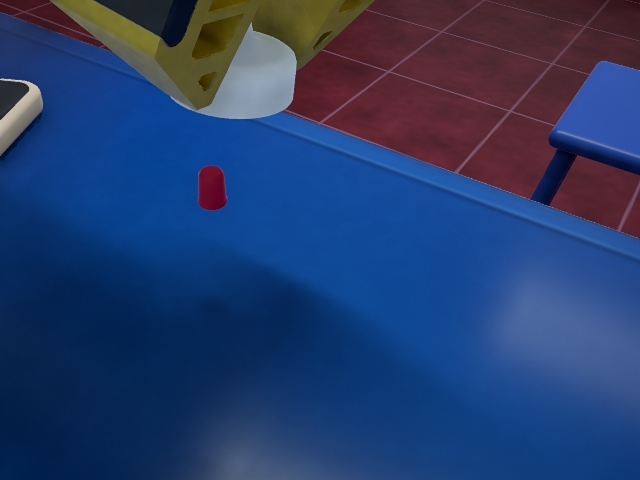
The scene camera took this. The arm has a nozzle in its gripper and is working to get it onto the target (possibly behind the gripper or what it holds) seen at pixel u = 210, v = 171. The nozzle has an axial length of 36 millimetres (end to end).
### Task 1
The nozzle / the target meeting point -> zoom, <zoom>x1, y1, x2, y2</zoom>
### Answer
<zoom>140, 0, 360, 220</zoom>
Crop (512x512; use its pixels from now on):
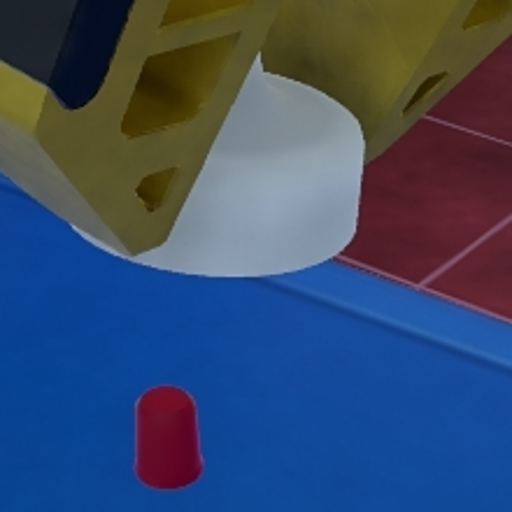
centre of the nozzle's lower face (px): (210, 211)
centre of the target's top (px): (164, 399)
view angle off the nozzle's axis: 66 degrees
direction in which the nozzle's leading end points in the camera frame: [-0.13, 0.81, 0.58]
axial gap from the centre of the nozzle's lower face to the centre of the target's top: 25.1 mm
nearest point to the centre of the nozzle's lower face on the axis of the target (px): (153, 209)
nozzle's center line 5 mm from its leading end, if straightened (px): (209, 169)
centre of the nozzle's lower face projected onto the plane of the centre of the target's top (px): (216, 401)
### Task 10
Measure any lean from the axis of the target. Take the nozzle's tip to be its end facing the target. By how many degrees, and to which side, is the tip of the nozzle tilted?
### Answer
5° to the left
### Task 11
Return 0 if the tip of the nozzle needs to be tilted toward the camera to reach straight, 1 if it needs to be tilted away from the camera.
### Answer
1
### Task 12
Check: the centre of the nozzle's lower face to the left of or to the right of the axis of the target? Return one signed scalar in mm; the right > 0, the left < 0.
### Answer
+6.2
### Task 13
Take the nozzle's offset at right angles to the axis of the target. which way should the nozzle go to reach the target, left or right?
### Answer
left
